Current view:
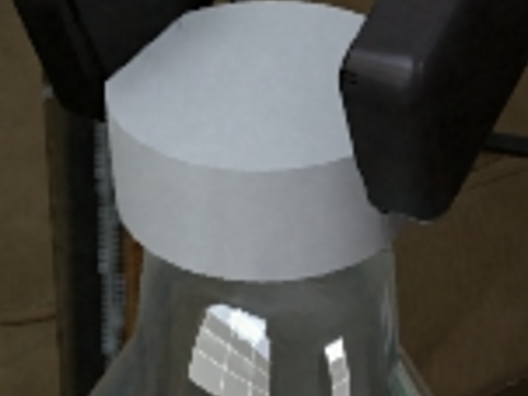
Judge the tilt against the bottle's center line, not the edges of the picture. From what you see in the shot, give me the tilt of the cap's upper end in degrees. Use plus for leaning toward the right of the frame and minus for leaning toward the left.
-3°
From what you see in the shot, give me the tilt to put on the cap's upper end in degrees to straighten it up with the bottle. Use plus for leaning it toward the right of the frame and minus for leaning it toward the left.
3°
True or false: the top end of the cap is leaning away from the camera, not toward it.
False
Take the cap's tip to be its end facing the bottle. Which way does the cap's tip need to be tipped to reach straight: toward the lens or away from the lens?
Toward the lens, by 7°.
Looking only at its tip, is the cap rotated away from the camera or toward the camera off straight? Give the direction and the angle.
Away from the camera, 7°
